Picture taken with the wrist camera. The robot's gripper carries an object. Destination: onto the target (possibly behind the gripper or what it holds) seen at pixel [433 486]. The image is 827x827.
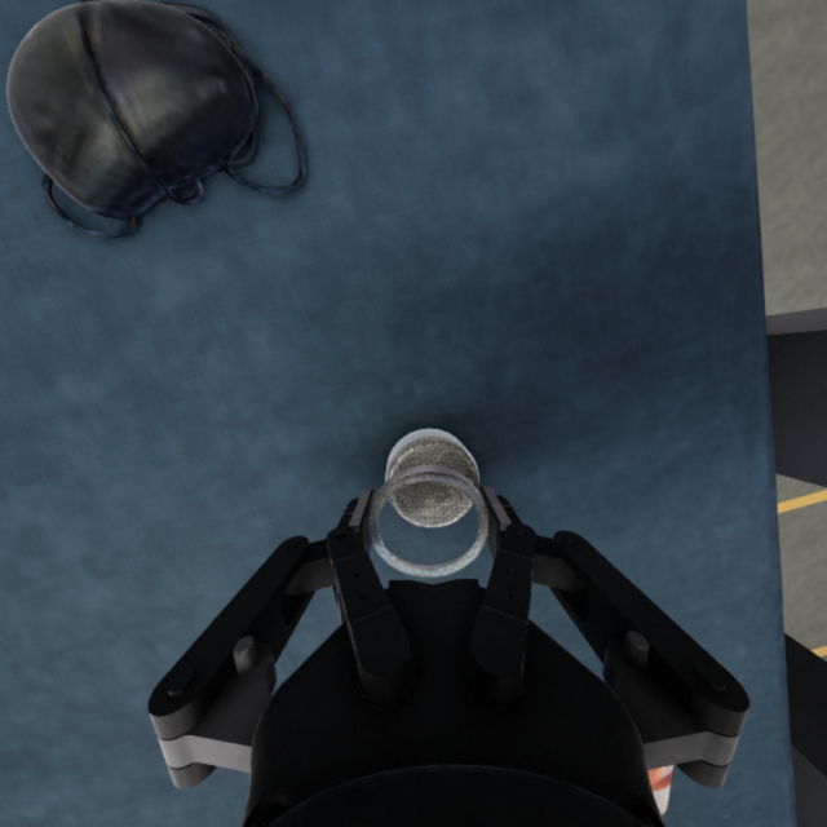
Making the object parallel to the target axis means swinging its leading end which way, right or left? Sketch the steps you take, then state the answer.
Leading end at x=427, y=518
10 mm back along its center line: x=428, y=530
If it were straight, that would be at x=429, y=529
The difference has a component of 1.5 px left
At about 1.98 px/mm, that's 1.5 / 1.98 = 0.8 mm
Its back end leans asin(0.8 / 10) = 5° that way, so its leading end points right
Answer: left
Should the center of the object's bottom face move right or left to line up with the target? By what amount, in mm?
right, 7.3 mm
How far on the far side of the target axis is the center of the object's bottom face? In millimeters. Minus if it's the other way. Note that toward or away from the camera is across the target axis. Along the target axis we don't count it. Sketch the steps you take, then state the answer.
Leading end at x=427, y=518, target at x=433, y=486
Gap along the axis ≈ 17.6 mm
Pushed straight on, it lands at x=425, y=502
Its miss has a component of 13.9 px away from the camera
Scale that way ≈ 1.54 px/mm
Offset = 13.9 / 1.54 = 9.0 mm
Answer: 9.0
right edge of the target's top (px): x=478, y=475
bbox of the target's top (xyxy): [387, 441, 479, 528]
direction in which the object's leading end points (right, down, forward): [0.01, -0.23, 0.97]
